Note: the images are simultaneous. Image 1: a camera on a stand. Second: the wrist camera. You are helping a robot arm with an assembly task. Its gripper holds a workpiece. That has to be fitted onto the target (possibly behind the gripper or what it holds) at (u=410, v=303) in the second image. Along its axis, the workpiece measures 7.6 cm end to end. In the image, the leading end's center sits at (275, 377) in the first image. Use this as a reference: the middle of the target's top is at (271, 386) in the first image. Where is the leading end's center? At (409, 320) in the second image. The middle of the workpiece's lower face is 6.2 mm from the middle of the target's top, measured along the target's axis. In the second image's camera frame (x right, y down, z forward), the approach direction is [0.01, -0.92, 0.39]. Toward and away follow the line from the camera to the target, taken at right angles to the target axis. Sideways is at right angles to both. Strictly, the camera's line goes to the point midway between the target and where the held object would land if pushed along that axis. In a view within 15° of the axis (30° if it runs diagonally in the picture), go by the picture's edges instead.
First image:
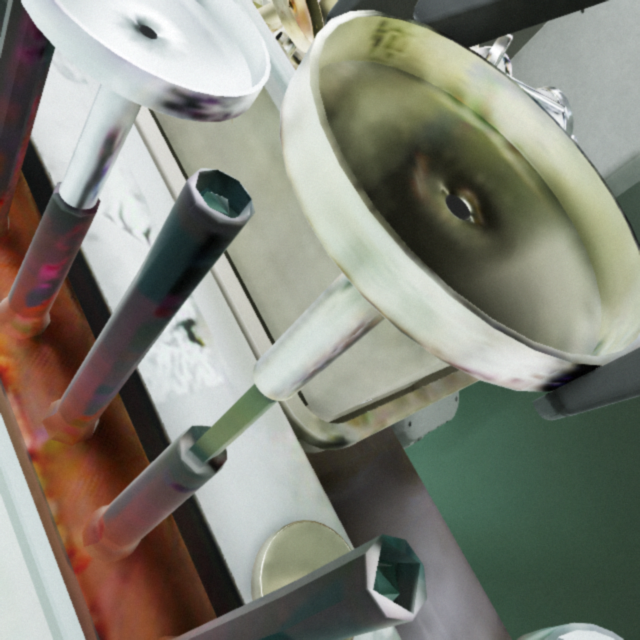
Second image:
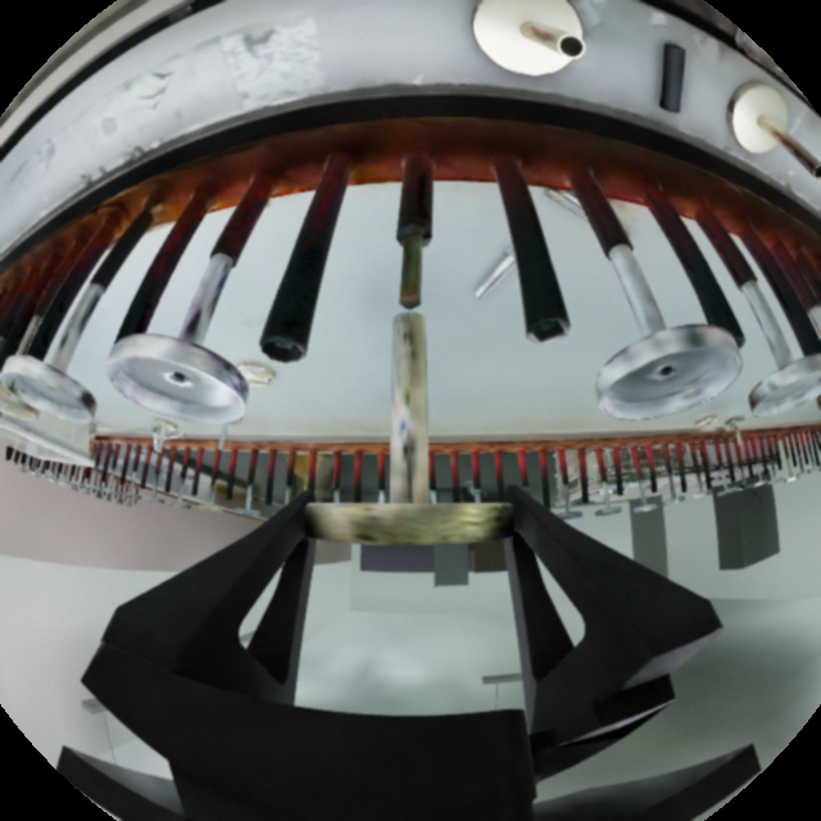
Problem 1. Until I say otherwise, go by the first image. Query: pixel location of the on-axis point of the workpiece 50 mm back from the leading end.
(396, 265)

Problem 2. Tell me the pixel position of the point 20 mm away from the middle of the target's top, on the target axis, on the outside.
(315, 350)

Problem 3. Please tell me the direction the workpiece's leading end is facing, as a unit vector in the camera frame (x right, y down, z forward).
[-0.50, 0.49, 0.72]

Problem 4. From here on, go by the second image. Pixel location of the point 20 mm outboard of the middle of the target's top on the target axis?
(409, 347)

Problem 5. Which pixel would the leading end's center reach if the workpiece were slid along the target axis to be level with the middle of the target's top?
(409, 307)

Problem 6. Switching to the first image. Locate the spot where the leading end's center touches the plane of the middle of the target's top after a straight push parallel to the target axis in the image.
(263, 388)

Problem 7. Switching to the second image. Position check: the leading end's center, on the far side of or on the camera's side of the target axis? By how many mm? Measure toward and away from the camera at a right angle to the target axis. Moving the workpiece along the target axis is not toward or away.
Far side, 2.7 mm

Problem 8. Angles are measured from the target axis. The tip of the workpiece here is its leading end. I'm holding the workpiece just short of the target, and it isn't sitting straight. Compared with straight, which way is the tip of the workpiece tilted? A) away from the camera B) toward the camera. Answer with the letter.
B

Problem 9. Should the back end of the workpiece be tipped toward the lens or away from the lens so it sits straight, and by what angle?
Toward the lens, 5.7°

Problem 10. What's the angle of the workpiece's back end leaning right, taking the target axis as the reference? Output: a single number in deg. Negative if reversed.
0.7
